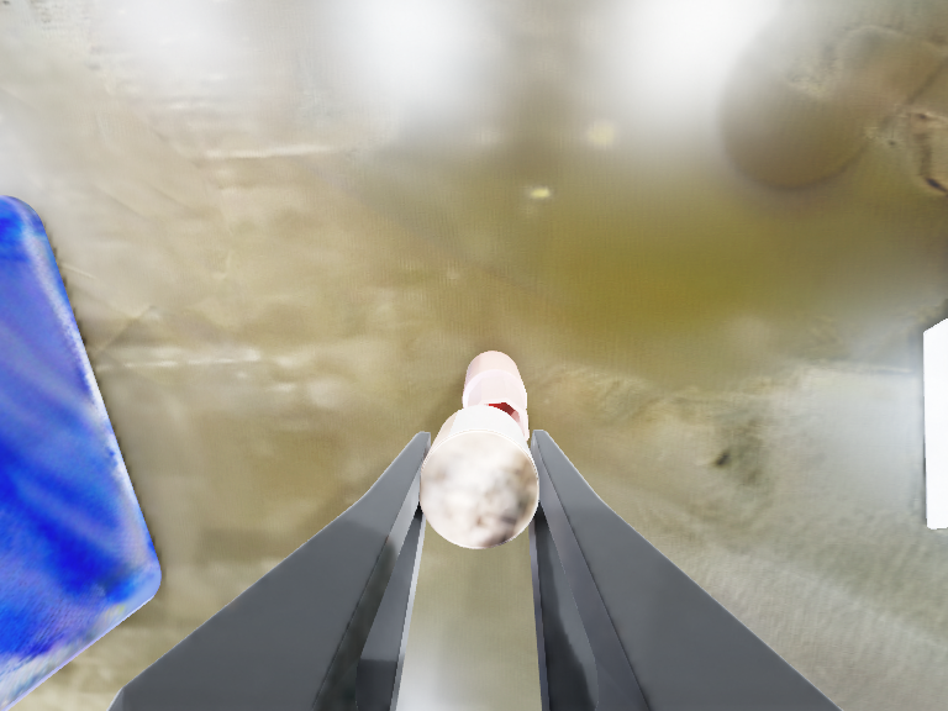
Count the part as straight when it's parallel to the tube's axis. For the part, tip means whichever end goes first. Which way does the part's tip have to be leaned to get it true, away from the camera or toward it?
Toward

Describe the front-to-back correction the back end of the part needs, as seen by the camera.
Leaning away from the camera

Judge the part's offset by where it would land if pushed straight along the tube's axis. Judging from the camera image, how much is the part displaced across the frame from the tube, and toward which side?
5.4 mm toward the left

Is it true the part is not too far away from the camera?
No
